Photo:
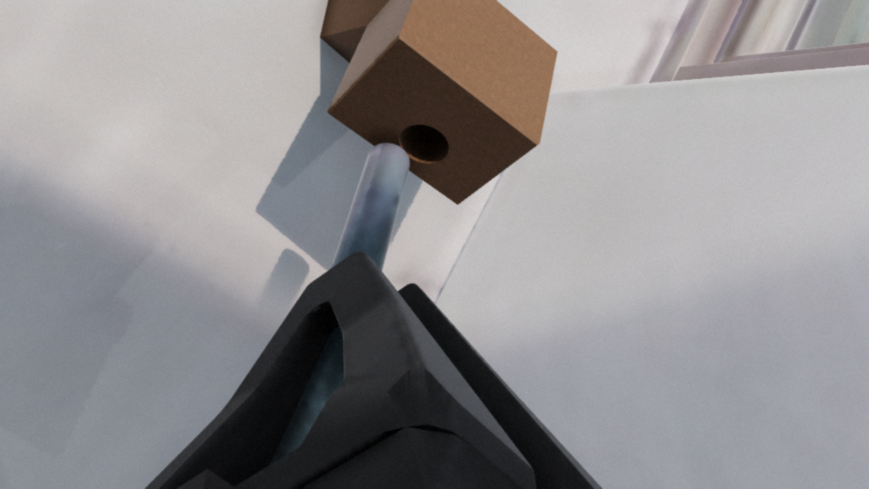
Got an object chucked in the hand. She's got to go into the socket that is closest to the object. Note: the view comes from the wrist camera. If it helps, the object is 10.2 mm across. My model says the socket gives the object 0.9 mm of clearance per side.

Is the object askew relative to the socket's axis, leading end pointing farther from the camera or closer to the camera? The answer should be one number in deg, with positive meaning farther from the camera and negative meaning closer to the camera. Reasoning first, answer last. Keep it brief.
Leading end at (389, 158)
50 mm back along its center line: (343, 314)
If it were straight, that would be at (328, 325)
The difference has a component of 13.7 px closer to the camera
At about 2.77 px/mm, that's 13.7 / 2.77 = 4.9 mm
Its tail end leans asin(4.9 / 50) = 6° that way, so its leading end points farther from the camera
Answer: 6
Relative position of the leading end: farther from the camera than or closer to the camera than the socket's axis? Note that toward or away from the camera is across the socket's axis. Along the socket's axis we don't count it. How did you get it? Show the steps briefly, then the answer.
Leading end at (389, 158), socket at (423, 144)
Gap along the axis ≈ 2.4 mm
Pushed straight in, it lands at (392, 151)
Its miss has a component of 17.2 px farther from the camera
Scale that way ≈ 3.02 px/mm
Offset = 17.2 / 3.02 = 5.7 mm
Answer: farther
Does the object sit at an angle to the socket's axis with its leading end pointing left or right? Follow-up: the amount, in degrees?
left, 2 degrees
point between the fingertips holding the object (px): (364, 288)
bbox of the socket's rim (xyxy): [398, 124, 448, 163]
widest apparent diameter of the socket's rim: 51 px
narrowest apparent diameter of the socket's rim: 37 px
